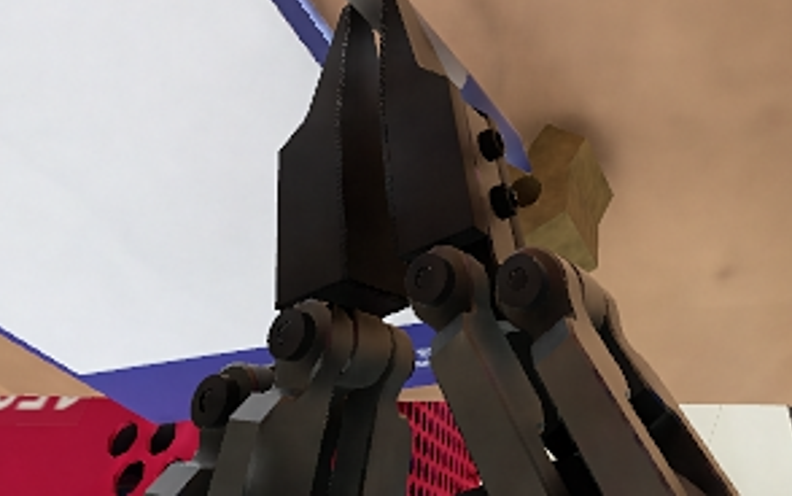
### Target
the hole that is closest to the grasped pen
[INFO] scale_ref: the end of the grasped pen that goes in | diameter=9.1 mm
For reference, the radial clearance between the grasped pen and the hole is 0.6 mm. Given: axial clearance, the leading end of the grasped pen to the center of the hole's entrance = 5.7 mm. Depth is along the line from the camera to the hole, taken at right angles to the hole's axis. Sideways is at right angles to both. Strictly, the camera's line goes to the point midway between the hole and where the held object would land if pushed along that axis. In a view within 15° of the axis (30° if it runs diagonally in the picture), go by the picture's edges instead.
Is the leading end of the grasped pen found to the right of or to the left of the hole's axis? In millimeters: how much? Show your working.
Leading end at (530, 171), hole at (524, 191)
Gap along the axis ≈ 5.7 mm
Pushed straight in, it lands at (536, 182)
Its miss has a component of 14.7 px right
Scale that way ≈ 3.45 px/mm
Offset = 14.7 / 3.45 = 4.3 mm
Final answer: 4.3 mm right

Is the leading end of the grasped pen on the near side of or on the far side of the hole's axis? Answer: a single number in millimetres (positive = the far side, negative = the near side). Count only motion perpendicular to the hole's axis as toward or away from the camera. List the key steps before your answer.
Leading end at (530, 171), hole at (524, 191)
Gap along the axis ≈ 5.7 mm
Pushed straight in, it lands at (536, 182)
Its miss has a component of 1.2 px to the far side
Scale that way ≈ 2.77 px/mm
Offset = 1.2 / 2.77 = 0.4 mm
Final answer: 0.4

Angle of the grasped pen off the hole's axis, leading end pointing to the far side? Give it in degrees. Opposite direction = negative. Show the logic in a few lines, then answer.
Leading end at (530, 171)
30 mm back along its center line: (482, 117)
If it were straight, that would be at (491, 104)
The difference has a component of 4.7 px to the near side
At about 2.68 px/mm, that's 4.7 / 2.68 = 1.8 mm
Its tail end leans asin(1.8 / 30) = 3° that way, so its leading end points to the far side
Final answer: 3

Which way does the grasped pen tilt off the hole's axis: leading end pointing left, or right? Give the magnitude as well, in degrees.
7° right

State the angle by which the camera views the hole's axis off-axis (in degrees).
39

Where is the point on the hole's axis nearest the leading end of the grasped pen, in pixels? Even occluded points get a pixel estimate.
(518, 180)
